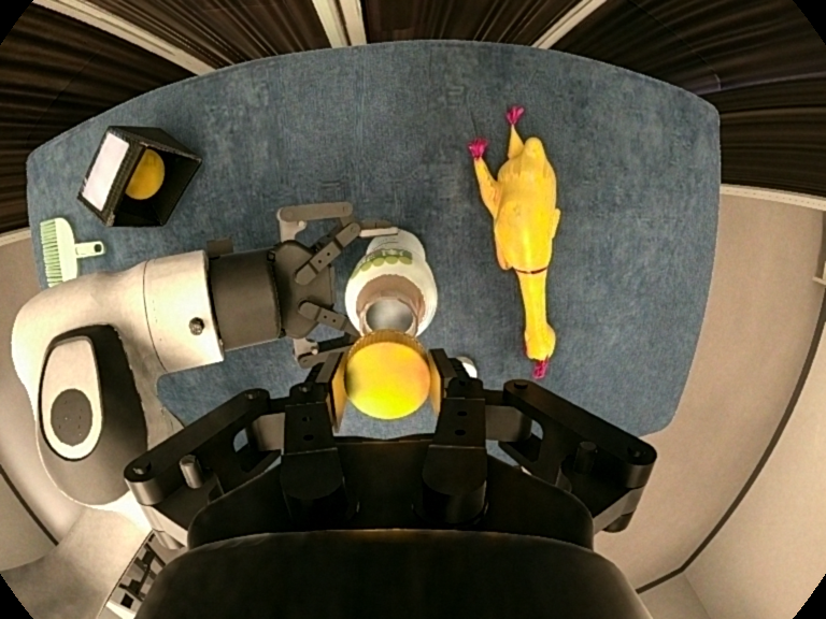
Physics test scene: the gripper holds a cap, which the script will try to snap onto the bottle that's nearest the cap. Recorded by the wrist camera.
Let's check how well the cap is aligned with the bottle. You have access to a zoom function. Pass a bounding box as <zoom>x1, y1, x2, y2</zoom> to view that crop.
<zoom>300, 260, 470, 430</zoom>
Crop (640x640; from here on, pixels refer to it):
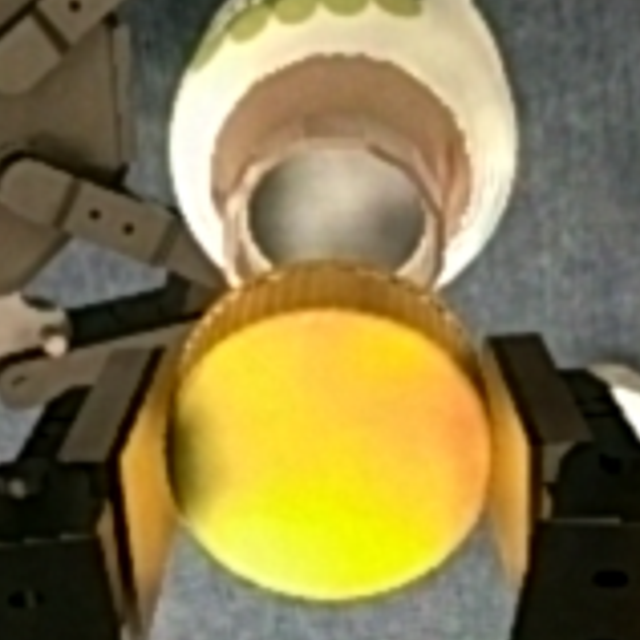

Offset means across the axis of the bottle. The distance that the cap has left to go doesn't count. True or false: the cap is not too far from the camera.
False

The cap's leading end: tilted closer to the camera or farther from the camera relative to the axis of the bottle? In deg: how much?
3 degrees farther

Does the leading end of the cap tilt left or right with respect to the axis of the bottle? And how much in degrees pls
0 degrees
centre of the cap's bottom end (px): [330, 402]
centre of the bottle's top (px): [333, 245]
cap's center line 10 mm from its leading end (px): [329, 438]
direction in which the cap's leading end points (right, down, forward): [-0.06, -0.27, 0.96]
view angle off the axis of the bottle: 22 degrees
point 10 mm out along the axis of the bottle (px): [332, 272]
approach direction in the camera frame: [-0.05, -0.32, 0.94]
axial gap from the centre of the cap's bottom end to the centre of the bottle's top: 32.0 mm
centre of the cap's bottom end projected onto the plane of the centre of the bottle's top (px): [333, 299]
